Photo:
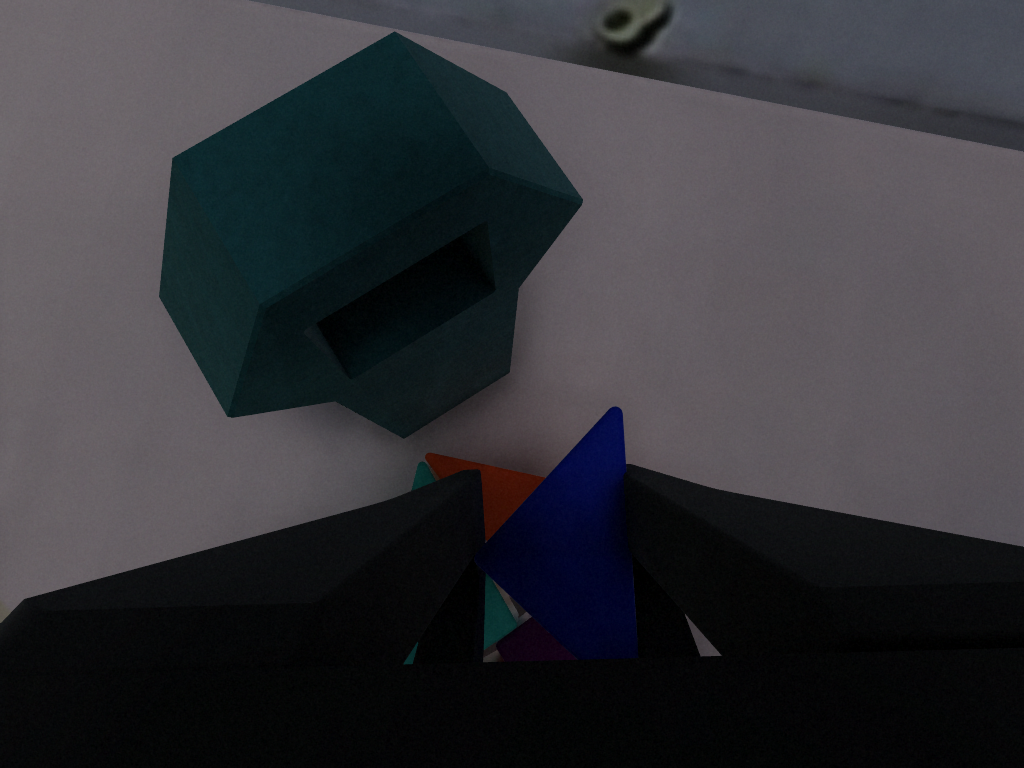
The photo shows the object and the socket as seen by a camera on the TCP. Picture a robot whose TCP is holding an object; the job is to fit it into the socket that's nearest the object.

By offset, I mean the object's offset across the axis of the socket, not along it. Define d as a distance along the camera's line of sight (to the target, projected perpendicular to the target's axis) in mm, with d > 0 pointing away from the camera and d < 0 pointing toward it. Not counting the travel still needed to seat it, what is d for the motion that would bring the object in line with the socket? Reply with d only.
-2
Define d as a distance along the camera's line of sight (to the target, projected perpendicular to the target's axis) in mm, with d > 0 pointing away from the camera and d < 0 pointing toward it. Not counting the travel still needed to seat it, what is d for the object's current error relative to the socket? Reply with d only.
2
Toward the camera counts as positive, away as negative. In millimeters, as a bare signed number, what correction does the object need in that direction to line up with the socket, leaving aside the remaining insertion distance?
2
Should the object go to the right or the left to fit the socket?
It should go to the left.
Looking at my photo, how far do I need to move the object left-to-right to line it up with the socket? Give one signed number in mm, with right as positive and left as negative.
-2 mm
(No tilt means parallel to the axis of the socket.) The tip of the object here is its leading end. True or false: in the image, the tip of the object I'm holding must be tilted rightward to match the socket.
True
